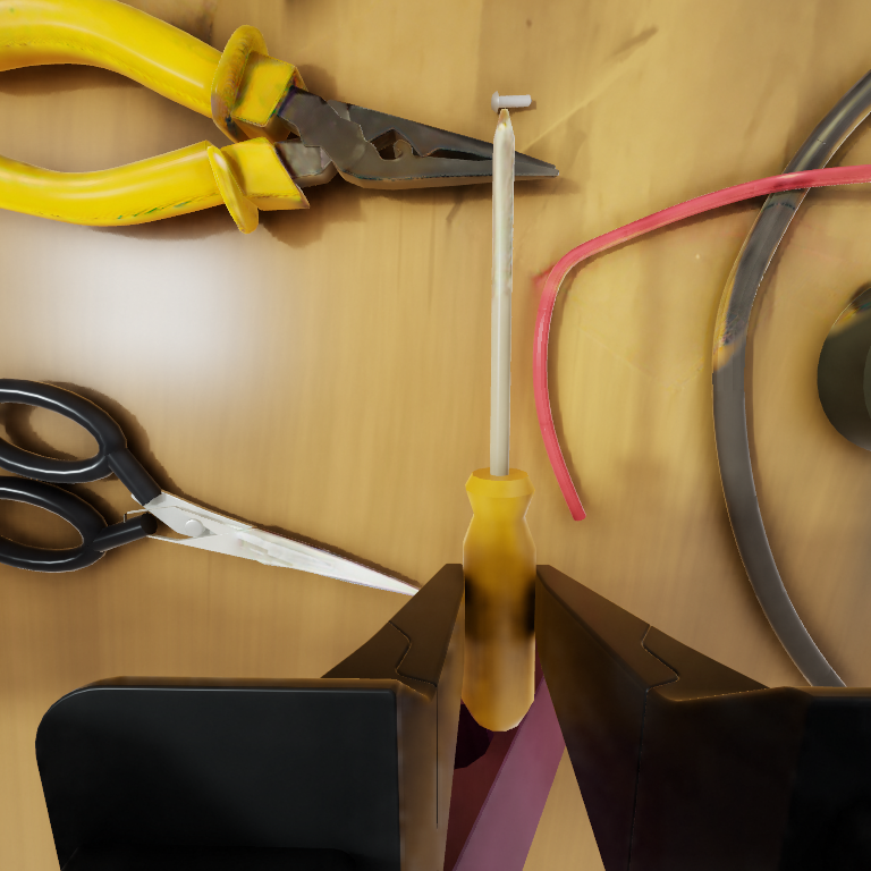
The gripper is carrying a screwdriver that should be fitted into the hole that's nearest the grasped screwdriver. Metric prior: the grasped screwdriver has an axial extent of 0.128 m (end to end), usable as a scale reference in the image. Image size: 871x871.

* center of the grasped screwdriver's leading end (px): (496, 715)
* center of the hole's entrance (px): (454, 734)
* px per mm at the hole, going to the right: 4.2
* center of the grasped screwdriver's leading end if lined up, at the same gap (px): (450, 717)
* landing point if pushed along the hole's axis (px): (500, 732)
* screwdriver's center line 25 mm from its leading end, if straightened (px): (472, 619)

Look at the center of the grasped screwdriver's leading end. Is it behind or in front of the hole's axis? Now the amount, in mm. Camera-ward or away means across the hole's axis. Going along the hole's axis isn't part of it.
in front, 3.4 mm

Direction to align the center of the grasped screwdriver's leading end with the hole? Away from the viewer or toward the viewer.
away

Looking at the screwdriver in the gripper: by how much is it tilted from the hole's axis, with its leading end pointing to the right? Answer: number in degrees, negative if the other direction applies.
-13.0

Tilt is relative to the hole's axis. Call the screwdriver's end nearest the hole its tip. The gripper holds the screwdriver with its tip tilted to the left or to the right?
The tip is tilted to the left.
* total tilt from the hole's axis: 13.1°
